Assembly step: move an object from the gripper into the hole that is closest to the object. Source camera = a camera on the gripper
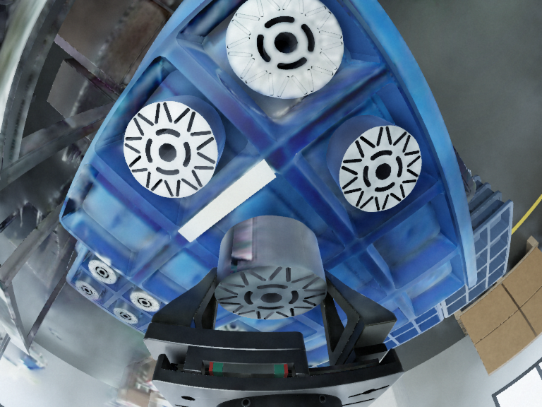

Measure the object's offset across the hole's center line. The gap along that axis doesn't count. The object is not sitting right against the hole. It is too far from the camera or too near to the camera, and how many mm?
Too near to the camera, by 19.7 mm.
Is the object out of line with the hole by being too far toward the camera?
Yes
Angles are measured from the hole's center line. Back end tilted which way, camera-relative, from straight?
Away from the camera.
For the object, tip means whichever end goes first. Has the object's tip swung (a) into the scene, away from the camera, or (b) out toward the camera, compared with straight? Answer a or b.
b
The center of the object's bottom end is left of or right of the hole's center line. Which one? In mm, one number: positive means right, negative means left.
-3.7
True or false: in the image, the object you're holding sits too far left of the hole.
True
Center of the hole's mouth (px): [273, 245]
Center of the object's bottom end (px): [269, 251]
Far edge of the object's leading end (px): [271, 277]
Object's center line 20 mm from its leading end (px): [270, 272]
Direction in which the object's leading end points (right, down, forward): [-0.04, -0.63, 0.77]
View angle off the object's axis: 51 degrees
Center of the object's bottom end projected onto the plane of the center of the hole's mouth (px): [268, 228]
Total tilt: 8 degrees
